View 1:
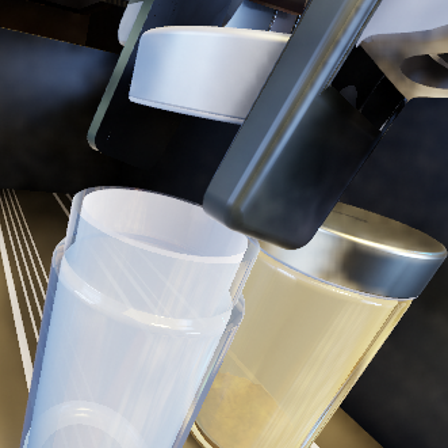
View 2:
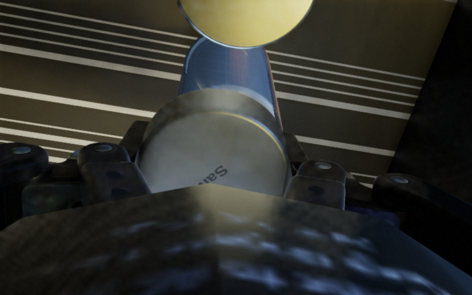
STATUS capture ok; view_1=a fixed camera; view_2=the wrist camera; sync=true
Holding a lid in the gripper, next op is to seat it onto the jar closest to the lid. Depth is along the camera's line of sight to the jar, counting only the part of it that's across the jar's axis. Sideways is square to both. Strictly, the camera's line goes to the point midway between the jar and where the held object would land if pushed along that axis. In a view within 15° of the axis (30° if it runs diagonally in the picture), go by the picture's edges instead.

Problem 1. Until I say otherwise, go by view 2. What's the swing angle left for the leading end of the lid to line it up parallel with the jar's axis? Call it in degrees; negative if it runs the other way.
0

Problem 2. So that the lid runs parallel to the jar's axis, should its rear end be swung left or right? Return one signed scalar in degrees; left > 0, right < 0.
0

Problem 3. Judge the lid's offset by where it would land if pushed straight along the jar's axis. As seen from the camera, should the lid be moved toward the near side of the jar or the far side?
far

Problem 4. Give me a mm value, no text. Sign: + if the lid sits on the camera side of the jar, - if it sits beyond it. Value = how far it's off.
14

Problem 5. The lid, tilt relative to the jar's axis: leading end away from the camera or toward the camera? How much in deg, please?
1 degree toward

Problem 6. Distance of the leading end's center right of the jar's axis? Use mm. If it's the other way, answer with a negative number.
-4

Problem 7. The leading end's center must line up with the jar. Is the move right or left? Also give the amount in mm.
4 mm right
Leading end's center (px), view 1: [229, 117]
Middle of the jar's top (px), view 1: [148, 262]
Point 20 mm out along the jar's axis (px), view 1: [174, 177]
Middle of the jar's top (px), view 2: [226, 139]
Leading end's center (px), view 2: [214, 152]
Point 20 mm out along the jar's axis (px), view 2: [226, 168]
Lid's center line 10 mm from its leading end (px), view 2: [213, 171]
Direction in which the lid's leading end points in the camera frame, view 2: [-0.01, -0.53, 0.85]
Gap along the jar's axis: 33 mm
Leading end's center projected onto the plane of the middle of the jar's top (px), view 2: [216, 106]
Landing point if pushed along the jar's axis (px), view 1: [183, 251]

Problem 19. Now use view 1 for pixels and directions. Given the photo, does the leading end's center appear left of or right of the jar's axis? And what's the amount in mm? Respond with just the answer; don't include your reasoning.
7 mm right

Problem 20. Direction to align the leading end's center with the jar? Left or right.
Left
